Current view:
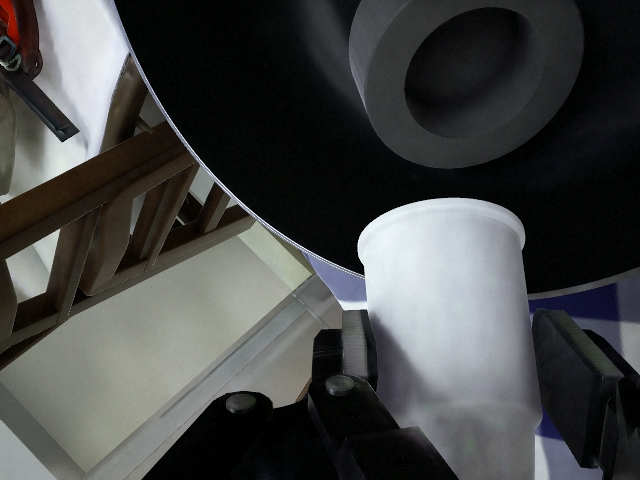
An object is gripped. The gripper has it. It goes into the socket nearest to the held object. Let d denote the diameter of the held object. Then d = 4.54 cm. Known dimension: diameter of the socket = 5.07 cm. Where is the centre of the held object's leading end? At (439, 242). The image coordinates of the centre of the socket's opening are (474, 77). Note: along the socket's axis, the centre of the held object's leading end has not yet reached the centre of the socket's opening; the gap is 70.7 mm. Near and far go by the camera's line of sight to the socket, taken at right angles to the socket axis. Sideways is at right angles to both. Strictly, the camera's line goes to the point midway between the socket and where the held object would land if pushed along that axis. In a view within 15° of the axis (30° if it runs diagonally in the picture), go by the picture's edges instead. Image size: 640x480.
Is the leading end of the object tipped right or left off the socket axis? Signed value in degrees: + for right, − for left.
16
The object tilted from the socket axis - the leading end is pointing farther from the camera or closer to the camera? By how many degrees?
12° closer
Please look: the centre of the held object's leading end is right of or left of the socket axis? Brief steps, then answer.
Leading end at (439, 242), socket at (474, 77)
Gap along the axis ≈ 70.7 mm
Pushed straight in, it lands at (384, 109)
Its miss has a component of 94.8 px left
Scale that way ≈ 2.9 px/mm
Offset = 94.8 / 2.9 = 32.7 mm
Answer: left
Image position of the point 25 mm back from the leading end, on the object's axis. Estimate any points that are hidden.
(448, 326)
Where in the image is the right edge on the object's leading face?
(522, 222)
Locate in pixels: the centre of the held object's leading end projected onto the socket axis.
(557, 203)
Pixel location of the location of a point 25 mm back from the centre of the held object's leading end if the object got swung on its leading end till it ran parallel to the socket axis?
(467, 309)
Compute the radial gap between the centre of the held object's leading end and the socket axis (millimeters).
33.5
